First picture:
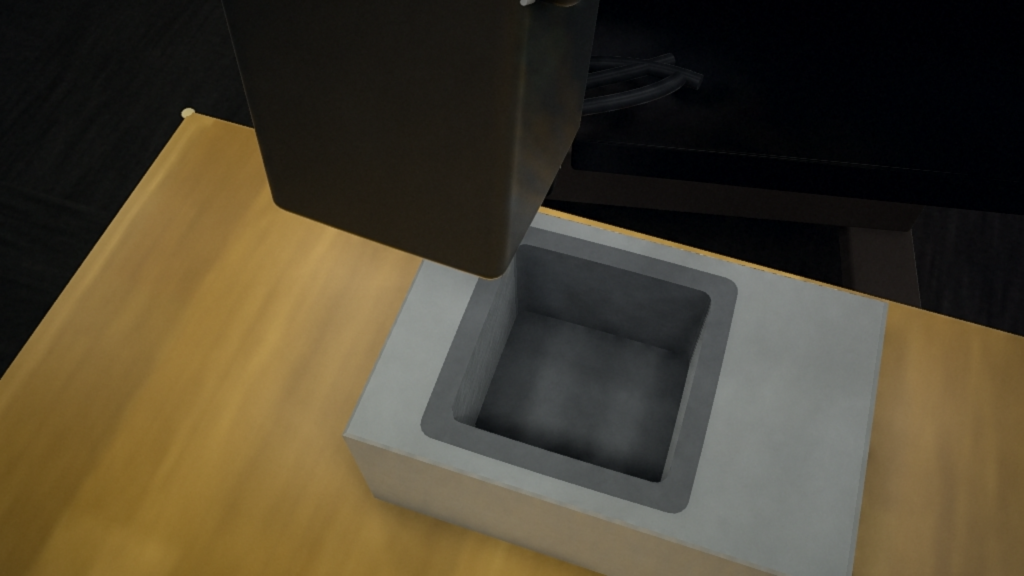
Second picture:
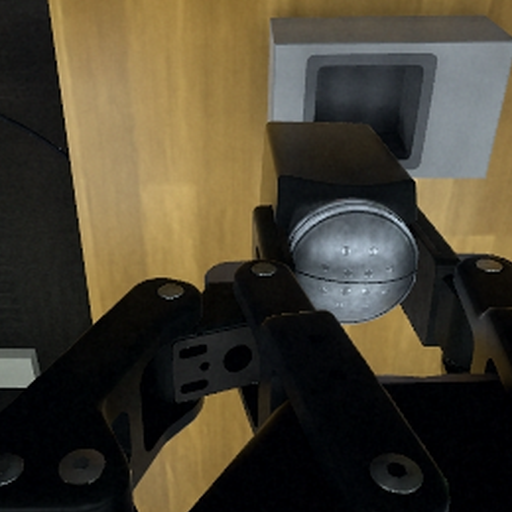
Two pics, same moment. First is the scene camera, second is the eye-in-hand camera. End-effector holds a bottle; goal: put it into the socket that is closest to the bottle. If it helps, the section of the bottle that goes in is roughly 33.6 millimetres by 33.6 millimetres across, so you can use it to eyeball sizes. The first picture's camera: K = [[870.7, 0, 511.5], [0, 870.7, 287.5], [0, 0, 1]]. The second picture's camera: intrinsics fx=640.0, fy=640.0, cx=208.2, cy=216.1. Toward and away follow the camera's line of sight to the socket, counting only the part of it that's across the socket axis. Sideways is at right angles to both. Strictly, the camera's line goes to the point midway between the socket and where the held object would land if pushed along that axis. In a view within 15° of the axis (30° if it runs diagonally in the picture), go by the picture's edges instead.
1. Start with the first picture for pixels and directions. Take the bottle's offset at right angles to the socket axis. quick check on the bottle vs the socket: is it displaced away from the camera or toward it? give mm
away from the camera, 7.8 mm

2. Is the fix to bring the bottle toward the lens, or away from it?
Toward the lens, 7.8 mm.

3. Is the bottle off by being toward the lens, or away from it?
Away from the lens, 7.8 mm.

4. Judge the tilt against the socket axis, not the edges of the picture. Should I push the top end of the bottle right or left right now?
Left

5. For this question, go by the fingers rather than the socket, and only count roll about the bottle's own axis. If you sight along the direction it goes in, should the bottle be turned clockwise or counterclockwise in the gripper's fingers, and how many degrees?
Counterclockwise, 2 degrees

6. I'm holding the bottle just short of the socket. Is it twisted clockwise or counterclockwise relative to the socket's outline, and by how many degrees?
Clockwise, 3 degrees.

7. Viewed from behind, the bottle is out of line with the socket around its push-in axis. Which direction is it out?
Clockwise

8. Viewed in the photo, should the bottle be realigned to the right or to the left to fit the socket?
Right

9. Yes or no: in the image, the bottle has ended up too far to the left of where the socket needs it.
Yes

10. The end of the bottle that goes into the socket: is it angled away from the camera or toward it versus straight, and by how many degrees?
Toward the camera, 6°

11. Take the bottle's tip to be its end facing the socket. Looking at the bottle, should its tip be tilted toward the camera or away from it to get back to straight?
away
